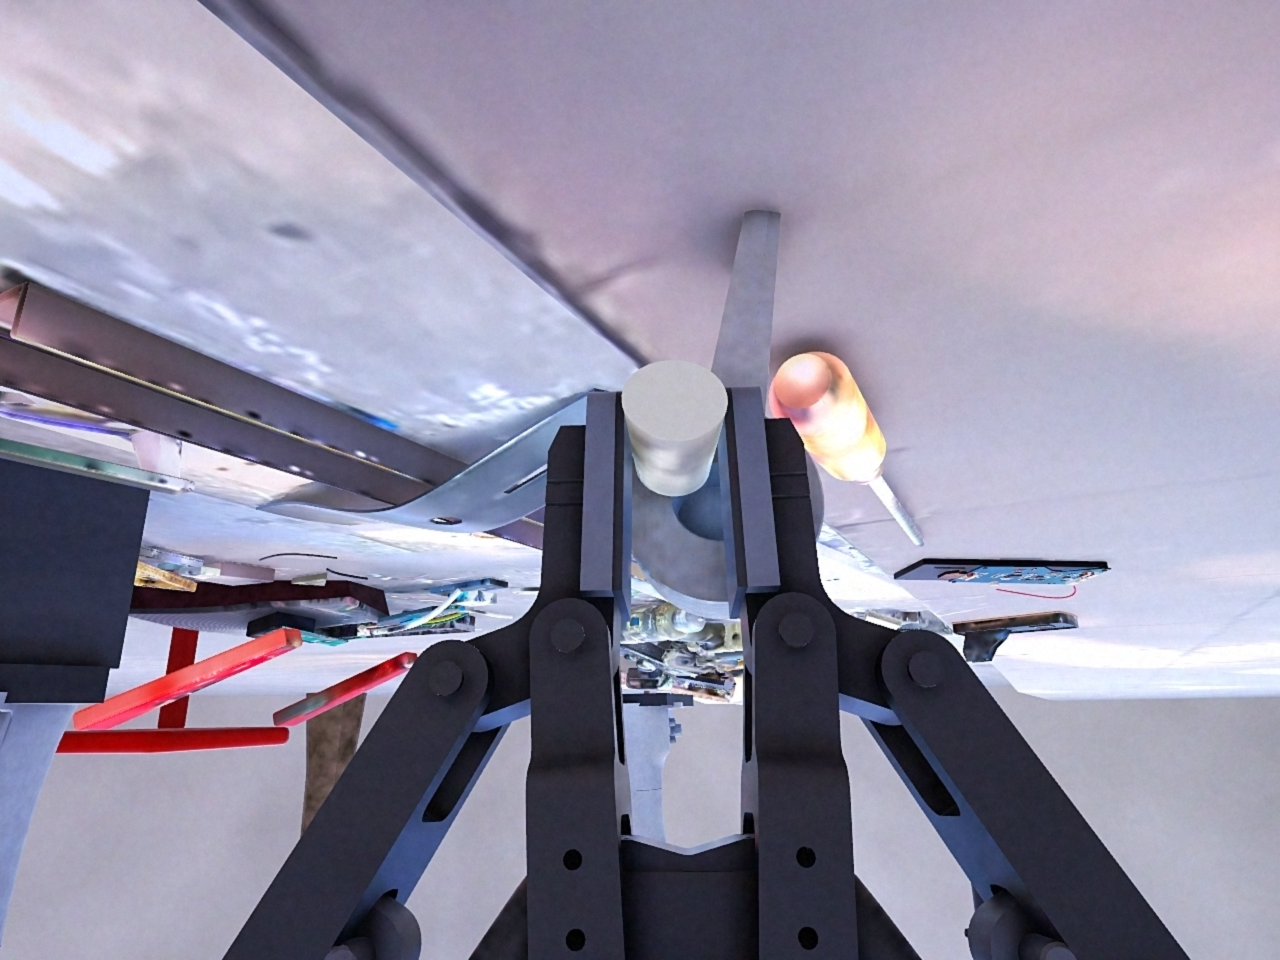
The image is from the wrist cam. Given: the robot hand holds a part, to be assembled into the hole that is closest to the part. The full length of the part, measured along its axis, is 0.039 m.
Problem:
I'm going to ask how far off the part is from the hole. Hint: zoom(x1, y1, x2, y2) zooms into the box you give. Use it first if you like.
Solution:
zoom(480, 330, 830, 680)
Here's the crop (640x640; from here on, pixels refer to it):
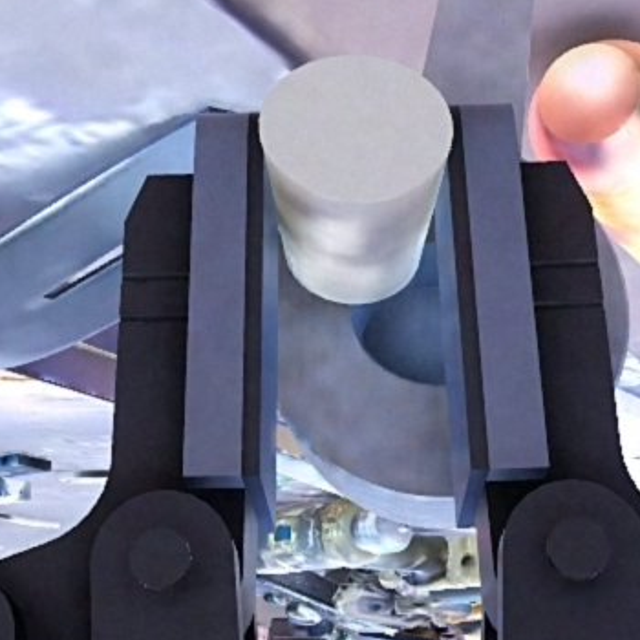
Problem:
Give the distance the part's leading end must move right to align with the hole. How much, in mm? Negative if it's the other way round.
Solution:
9.4
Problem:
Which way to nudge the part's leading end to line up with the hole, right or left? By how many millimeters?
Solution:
9.4 mm right
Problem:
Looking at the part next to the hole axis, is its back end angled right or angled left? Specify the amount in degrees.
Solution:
4 degrees right
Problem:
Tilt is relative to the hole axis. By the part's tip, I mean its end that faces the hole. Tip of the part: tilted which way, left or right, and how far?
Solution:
4° to the left
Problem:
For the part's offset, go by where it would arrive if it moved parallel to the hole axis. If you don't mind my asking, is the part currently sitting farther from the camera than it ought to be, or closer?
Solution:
farther
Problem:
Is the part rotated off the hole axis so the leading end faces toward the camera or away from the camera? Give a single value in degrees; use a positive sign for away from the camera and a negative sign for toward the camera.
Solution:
1
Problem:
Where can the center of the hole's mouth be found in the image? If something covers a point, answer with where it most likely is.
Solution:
(438, 312)
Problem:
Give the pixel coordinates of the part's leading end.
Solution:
(352, 252)
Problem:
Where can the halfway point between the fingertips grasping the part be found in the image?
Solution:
(356, 212)
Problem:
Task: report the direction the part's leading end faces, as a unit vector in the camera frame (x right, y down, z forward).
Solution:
[0.03, 0.28, 0.96]
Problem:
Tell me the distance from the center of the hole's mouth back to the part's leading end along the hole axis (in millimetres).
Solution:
2.6
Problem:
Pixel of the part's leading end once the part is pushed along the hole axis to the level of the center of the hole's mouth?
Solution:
(353, 258)
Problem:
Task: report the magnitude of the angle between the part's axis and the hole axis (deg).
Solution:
4
